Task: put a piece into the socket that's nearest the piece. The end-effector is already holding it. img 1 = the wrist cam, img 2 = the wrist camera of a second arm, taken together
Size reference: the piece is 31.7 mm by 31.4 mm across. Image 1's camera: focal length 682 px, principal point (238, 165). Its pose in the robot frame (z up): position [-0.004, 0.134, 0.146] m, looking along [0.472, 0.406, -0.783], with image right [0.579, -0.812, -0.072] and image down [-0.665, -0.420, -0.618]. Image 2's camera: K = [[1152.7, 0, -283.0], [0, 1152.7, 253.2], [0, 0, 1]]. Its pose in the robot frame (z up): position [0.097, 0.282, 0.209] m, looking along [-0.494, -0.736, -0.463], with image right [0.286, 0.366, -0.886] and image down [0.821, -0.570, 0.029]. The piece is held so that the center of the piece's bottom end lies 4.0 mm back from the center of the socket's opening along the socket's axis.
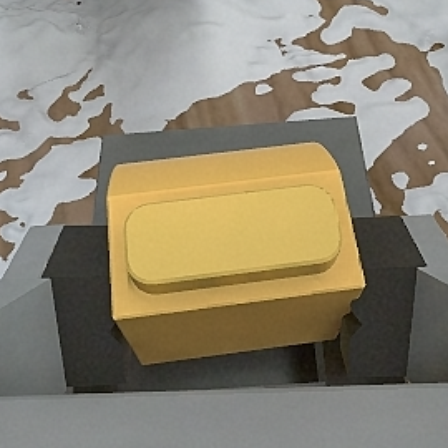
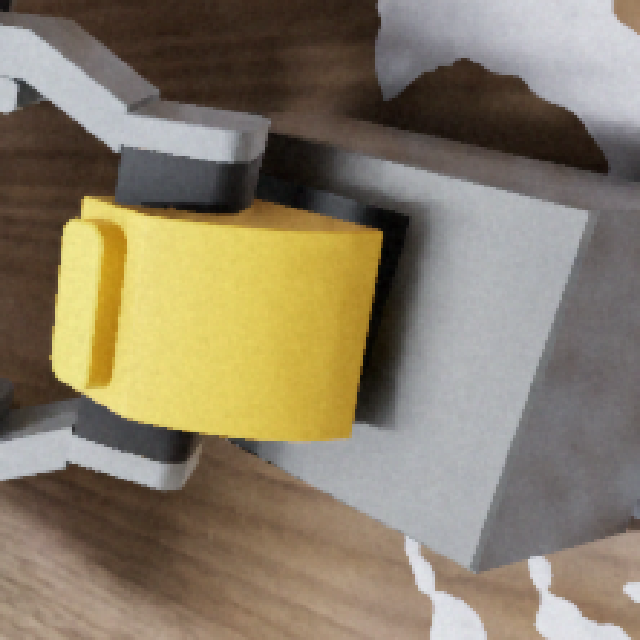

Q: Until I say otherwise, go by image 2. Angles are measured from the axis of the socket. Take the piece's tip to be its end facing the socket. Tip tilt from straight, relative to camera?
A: 12° toward the camera.
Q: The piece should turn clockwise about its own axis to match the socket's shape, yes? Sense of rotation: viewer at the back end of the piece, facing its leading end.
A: Yes
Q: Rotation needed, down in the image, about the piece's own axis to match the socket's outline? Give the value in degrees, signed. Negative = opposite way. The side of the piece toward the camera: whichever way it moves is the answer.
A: 5
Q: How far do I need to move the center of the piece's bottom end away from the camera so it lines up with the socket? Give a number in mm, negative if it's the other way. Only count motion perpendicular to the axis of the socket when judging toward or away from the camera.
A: 3
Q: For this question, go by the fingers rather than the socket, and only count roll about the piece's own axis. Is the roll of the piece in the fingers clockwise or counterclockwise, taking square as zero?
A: Counterclockwise
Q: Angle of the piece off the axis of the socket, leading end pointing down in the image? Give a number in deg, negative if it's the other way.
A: 1
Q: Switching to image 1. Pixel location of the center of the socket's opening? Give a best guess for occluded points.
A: (219, 294)
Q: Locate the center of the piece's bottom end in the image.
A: (227, 260)
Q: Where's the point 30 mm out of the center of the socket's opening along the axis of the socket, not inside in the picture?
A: (198, 192)
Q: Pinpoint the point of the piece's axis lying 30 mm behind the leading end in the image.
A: (225, 185)
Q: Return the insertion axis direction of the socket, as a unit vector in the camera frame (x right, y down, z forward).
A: [0.07, 0.62, 0.78]
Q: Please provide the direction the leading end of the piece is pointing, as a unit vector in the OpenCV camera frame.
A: [0.00, 0.46, 0.89]
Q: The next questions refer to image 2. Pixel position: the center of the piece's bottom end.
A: (288, 308)
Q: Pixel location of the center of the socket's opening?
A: (285, 287)
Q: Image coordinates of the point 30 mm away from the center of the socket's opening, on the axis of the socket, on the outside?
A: (154, 295)
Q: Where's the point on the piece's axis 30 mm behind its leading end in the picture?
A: (124, 317)
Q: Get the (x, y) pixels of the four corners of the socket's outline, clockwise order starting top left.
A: (226, 163), (411, 216), (350, 423), (182, 344)
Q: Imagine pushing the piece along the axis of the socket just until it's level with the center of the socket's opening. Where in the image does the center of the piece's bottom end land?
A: (305, 307)
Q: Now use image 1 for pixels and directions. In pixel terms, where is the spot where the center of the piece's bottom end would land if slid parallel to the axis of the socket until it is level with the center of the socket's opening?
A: (229, 272)
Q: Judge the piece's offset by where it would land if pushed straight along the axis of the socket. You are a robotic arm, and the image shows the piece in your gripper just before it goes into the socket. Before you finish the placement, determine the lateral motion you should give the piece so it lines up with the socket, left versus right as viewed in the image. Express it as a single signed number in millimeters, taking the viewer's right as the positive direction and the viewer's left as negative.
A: -2 mm
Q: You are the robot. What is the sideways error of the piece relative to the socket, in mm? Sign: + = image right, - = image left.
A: +2 mm
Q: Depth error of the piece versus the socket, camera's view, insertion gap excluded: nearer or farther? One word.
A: farther
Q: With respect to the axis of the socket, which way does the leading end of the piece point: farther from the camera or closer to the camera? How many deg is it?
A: Farther, 12°
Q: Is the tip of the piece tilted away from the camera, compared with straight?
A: Yes
